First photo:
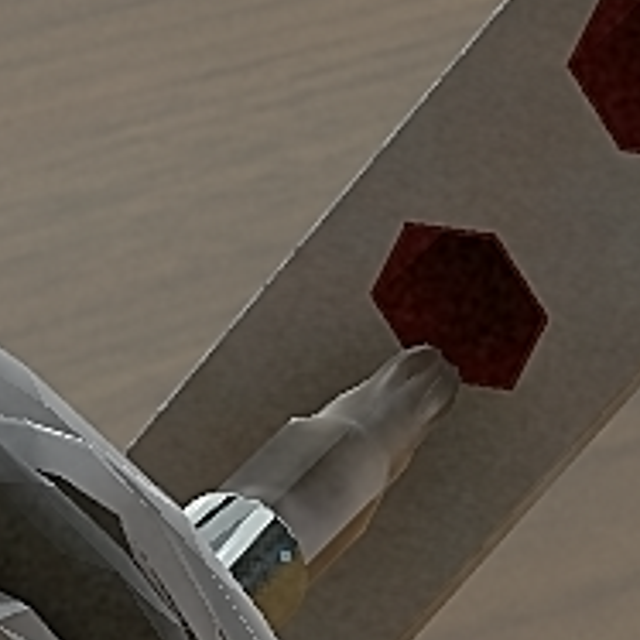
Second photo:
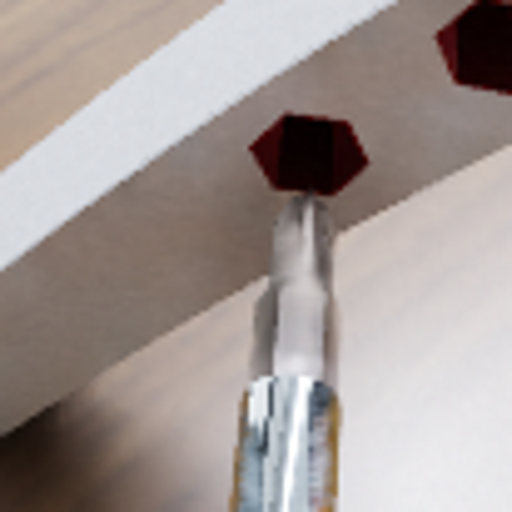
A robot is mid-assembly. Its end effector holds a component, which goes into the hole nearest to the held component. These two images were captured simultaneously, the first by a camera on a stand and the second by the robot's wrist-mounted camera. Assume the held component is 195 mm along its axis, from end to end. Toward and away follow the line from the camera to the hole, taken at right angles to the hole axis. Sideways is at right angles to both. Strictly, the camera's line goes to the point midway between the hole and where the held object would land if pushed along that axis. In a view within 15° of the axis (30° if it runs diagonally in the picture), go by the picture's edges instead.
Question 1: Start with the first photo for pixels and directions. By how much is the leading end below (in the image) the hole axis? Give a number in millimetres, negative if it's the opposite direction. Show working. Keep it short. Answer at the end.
Leading end at (438, 366), hole at (459, 306)
Gap along the axis ≈ 3.7 mm
Pushed straight in, it lands at (467, 339)
Its miss has a component of 29.5 px toward the bottom of the picture
Scale that way ≈ 17.38 px/mm
Offset = 29.5 / 17.38 = 1.7 mm
=> 1.7
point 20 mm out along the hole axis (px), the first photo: (299, 458)
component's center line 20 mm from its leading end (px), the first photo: (278, 522)
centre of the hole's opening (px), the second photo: (309, 155)
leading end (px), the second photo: (308, 197)
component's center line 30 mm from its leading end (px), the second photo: (288, 459)
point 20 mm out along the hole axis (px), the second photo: (297, 312)
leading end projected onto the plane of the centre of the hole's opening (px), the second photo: (310, 172)
